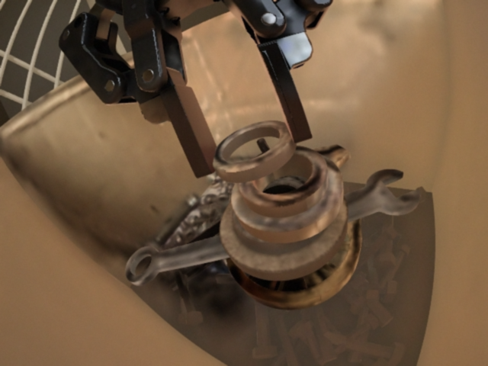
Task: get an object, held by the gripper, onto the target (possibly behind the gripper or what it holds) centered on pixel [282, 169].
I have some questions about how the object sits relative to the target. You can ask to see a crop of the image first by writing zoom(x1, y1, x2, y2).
zoom(160, 80, 380, 300)
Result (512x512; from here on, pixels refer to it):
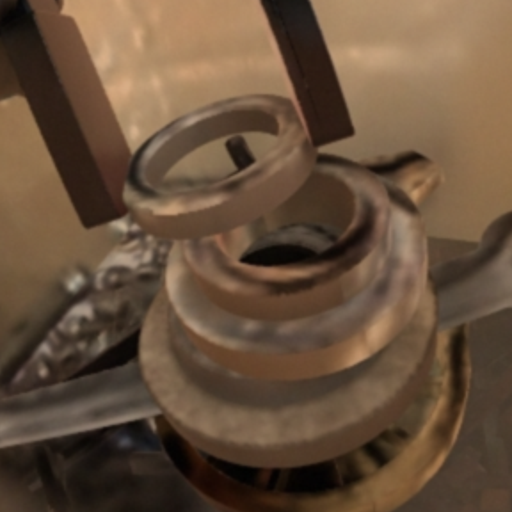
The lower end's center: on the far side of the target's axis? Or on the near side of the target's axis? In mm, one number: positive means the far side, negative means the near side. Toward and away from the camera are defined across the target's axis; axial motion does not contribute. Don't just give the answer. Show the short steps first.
Lower end at (220, 170), target at (284, 208)
Gap along the axis ≈ 3.2 mm
Pushed straight on, it lands at (226, 185)
Its miss has a component of 40.1 px to the far side
Scale that way ≈ 3.18 px/mm
Offset = 40.1 / 3.18 = 12.6 mm
=> 12.6
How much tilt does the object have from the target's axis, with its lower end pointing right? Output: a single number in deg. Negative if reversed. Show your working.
Lower end at (220, 170)
10 mm back along its center line: (199, 124)
If it were straight, that would be at (203, 122)
The difference has a component of 4.1 px left
At about 5.85 px/mm, that's 4.1 / 5.85 = 0.7 mm
Its back end leans asin(0.7 / 10) = 4° that way, so its lower end points right
=> 4
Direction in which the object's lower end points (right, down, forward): [0.38, 0.72, 0.58]
